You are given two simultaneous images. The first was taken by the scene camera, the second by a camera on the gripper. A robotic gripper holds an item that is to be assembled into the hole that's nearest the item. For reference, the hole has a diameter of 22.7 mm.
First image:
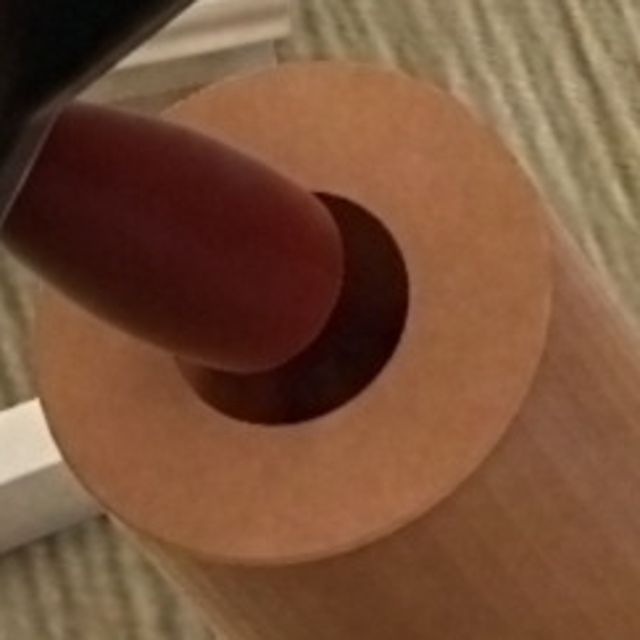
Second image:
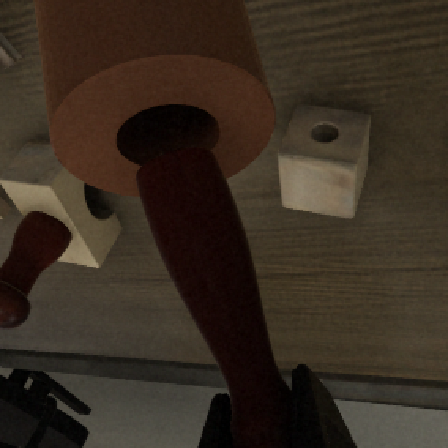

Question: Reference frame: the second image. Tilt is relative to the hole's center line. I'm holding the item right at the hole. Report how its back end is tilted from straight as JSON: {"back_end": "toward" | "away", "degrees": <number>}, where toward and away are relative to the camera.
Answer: {"back_end": "away", "degrees": 13}

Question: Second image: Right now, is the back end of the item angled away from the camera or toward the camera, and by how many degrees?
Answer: Away from the camera, 13 degrees

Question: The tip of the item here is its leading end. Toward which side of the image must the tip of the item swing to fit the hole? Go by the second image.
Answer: Right

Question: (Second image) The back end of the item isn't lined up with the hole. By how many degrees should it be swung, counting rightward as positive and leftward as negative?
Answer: -8°

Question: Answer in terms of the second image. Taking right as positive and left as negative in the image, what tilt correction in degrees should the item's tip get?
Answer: 8°
